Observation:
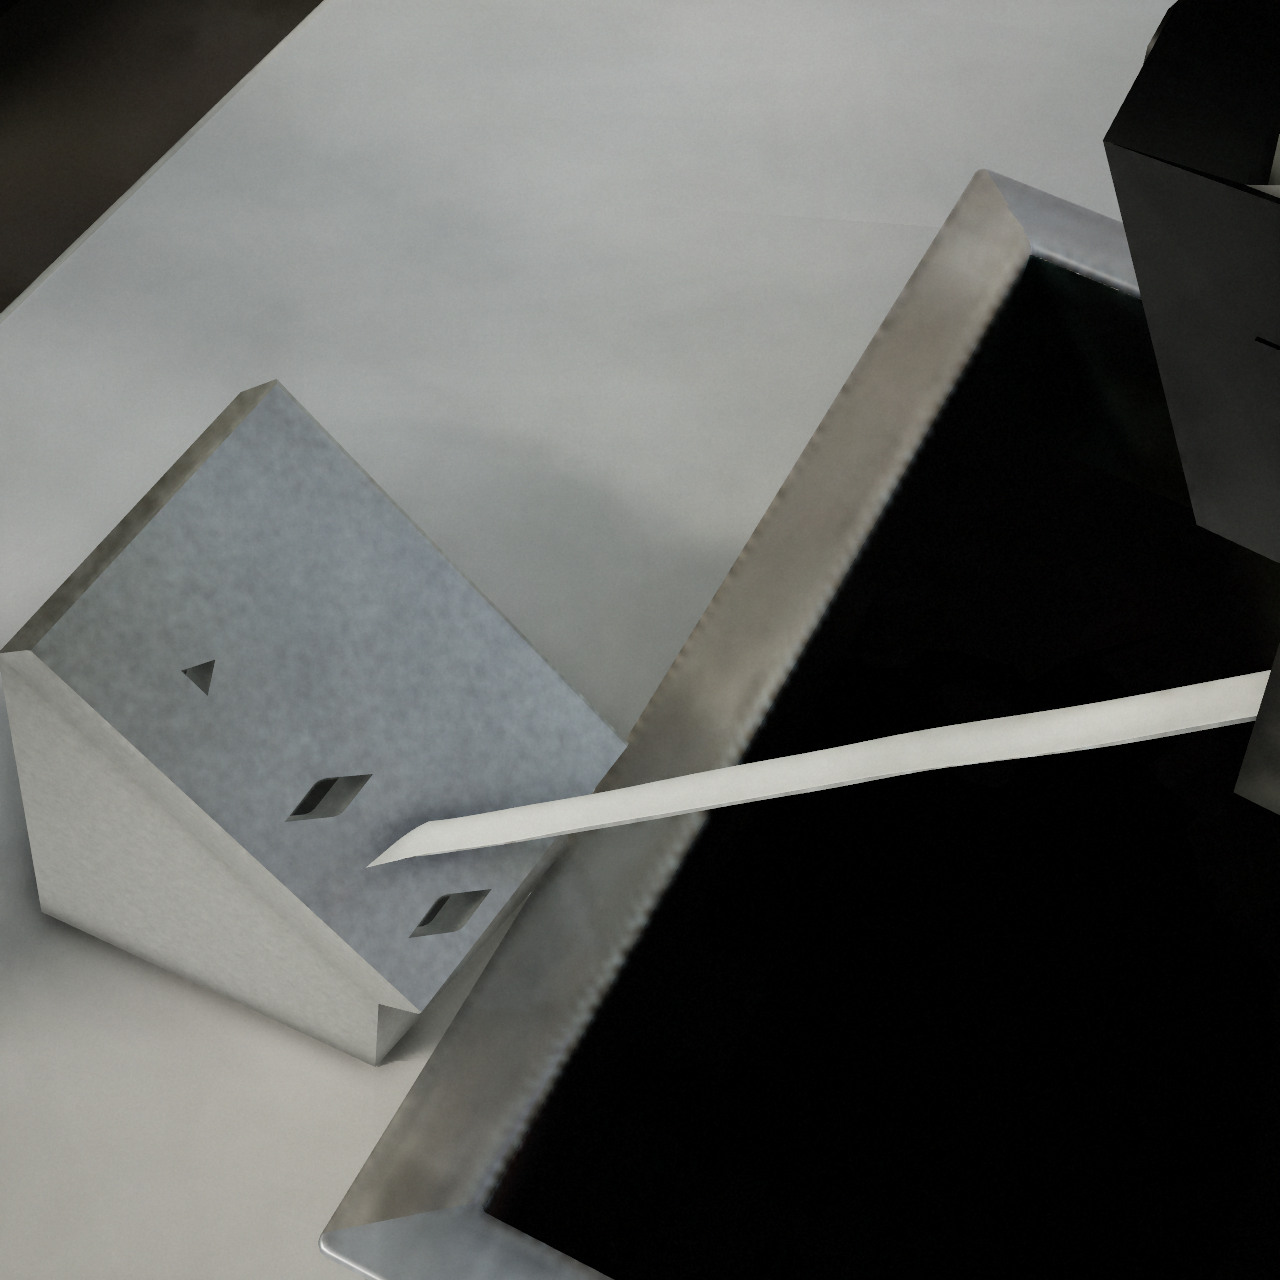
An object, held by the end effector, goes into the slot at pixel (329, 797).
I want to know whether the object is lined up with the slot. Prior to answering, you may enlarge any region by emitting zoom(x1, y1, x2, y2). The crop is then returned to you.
zoom(180, 640, 620, 1080)
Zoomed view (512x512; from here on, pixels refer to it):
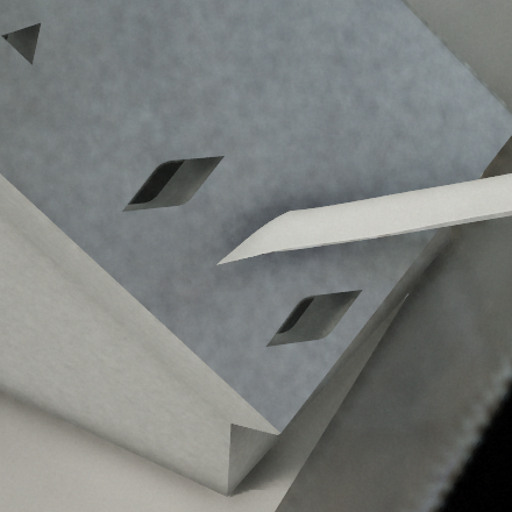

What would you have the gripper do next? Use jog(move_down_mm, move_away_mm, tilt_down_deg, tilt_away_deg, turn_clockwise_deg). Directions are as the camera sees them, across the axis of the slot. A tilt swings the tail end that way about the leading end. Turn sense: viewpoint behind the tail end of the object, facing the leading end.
jog(-5.5, -7.9, 9, -11, 0)

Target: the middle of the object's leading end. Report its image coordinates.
(253, 235)

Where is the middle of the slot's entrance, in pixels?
(173, 183)

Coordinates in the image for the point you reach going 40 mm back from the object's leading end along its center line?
(466, 199)

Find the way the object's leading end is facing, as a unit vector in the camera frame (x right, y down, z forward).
[-0.66, 0.16, 0.73]

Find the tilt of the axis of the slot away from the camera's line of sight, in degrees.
23 degrees

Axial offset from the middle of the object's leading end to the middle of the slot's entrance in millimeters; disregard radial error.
7 mm

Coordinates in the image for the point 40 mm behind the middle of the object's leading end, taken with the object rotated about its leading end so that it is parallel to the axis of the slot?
(407, 251)

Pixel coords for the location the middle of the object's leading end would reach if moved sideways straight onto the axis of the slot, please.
(196, 184)

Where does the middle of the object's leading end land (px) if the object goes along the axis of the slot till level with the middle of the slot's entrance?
(229, 233)
